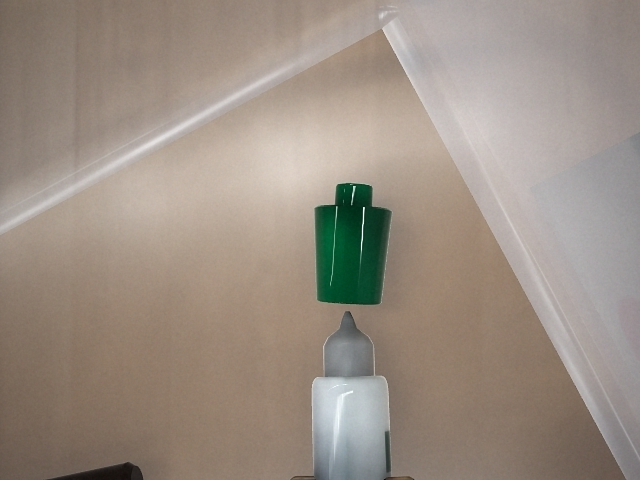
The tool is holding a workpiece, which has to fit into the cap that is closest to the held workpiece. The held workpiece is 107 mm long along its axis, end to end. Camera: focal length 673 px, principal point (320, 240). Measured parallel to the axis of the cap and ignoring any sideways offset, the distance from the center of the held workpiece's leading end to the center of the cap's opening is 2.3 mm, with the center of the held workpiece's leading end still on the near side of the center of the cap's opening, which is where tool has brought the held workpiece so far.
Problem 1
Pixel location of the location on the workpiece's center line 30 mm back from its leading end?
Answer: (351, 443)
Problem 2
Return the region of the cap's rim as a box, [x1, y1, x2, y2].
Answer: [319, 300, 378, 304]
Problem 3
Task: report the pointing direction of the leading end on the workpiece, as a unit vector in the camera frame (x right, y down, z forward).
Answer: [-0.02, -0.98, 0.20]
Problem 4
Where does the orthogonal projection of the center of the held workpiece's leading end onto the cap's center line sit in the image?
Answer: (348, 312)
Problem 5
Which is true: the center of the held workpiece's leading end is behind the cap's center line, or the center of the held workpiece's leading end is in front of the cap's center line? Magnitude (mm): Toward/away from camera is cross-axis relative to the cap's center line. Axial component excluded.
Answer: Can't tell exactly from this view: probably between 5 mm in front and 13 mm behind. A closer look or another angle would help.
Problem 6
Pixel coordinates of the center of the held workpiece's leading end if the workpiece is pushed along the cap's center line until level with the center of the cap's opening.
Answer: (347, 301)
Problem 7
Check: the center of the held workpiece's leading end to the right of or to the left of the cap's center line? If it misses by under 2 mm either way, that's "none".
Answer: none
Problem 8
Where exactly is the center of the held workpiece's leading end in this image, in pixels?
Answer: (347, 311)
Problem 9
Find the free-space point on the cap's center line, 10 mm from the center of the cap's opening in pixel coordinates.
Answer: (346, 345)
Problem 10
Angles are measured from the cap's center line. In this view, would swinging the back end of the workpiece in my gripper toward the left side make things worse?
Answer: No
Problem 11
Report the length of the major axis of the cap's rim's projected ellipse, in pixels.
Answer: 59 px
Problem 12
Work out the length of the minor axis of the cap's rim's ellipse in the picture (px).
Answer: 3 px
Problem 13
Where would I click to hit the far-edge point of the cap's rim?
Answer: (348, 300)
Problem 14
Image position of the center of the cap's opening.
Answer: (348, 302)
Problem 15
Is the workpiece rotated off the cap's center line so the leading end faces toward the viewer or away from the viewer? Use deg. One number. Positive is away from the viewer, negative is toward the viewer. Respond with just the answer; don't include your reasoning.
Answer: 9
